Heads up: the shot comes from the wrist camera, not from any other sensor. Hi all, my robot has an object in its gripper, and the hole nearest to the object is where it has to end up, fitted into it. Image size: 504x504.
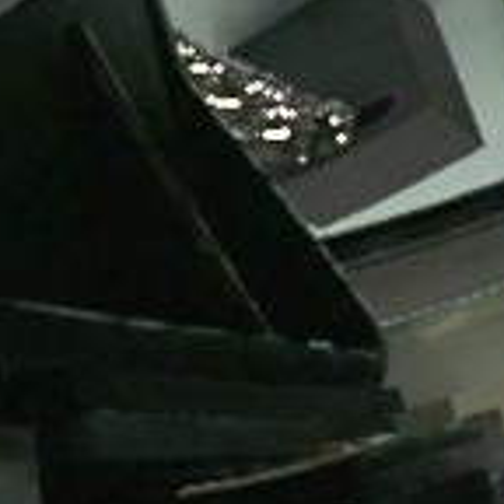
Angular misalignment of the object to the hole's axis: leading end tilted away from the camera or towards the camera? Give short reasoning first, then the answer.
Leading end at (333, 149)
50 mm back along its center line: (216, 84)
If it were straight, that would be at (205, 79)
The difference has a component of 11.7 px towards the camera
At about 3.26 px/mm, that's 11.7 / 3.26 = 3.6 mm
Its rear end leans asin(3.6 / 50) = 4° that way, so its leading end points away from the camera
=> away
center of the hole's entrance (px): (351, 125)
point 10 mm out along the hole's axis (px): (329, 112)
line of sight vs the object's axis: 33°
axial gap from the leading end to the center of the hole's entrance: 0.8 mm
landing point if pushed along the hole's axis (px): (335, 150)
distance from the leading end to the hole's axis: 7.5 mm
